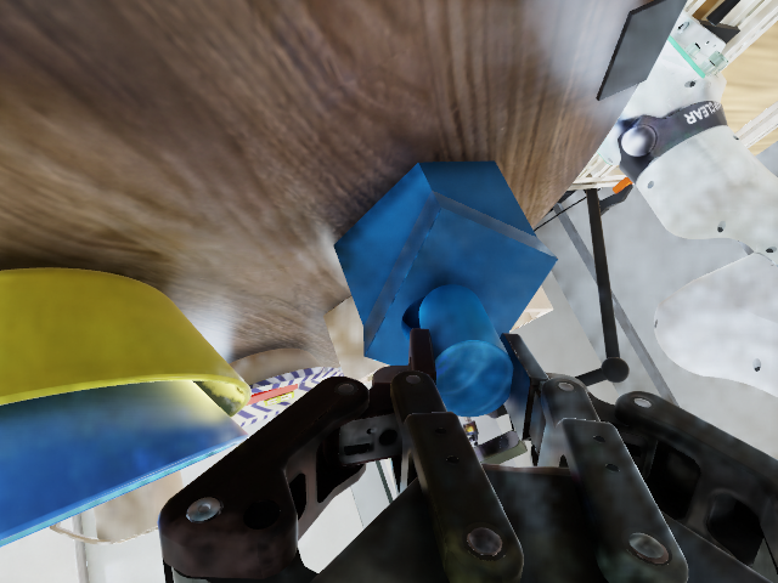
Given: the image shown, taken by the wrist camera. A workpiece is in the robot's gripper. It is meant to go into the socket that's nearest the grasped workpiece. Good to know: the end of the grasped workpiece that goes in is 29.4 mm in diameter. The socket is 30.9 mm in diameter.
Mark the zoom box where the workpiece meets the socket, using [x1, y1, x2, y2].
[320, 210, 550, 440]
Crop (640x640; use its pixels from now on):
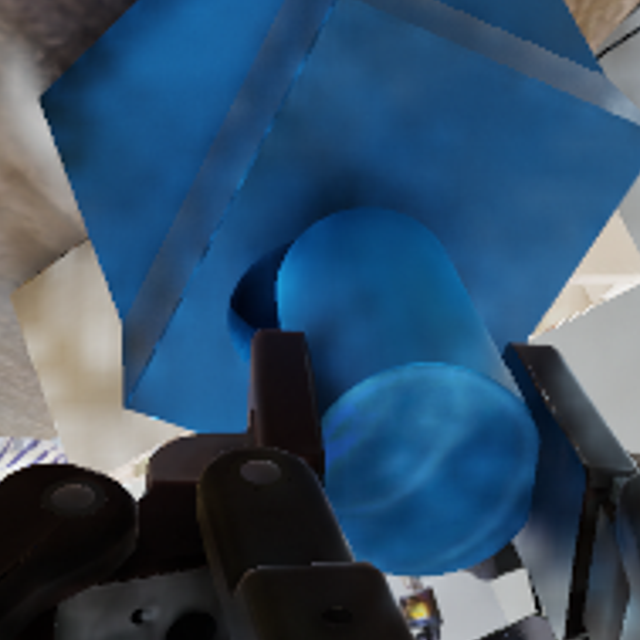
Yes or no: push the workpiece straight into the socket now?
No. Tilt the workpiece's back end 9° farther from the camera, pivoting on its leading end. Move the workpiece 9.0 mm left and 5.6 mm farther from the camera. Then guide it straight in.
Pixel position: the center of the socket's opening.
(316, 315)
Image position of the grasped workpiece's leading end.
(364, 289)
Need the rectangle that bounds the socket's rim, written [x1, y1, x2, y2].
[227, 237, 405, 388]
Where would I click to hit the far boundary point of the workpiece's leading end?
(387, 366)
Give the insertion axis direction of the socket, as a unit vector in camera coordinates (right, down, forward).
[-0.05, -0.46, 0.89]
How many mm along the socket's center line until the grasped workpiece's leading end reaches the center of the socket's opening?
5.4 mm
